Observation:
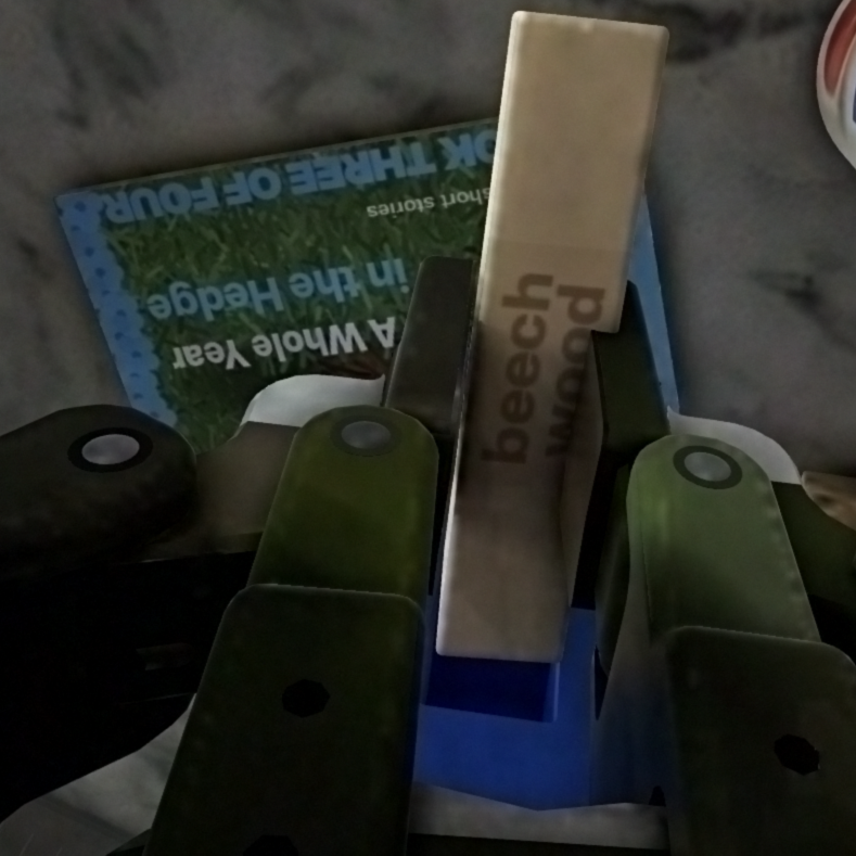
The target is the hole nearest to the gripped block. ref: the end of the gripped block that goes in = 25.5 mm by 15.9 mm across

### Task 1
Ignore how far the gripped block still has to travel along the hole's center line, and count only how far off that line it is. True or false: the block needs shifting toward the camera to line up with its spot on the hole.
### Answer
False

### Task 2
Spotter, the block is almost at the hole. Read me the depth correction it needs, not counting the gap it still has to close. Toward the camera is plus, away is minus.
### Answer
-9 mm

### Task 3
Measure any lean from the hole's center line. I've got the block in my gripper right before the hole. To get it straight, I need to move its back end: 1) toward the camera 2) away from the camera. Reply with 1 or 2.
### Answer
1

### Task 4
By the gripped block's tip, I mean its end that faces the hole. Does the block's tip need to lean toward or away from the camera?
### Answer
It needs to lean away from the camera.

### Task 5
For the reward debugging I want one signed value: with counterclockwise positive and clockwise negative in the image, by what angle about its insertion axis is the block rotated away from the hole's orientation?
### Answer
5°
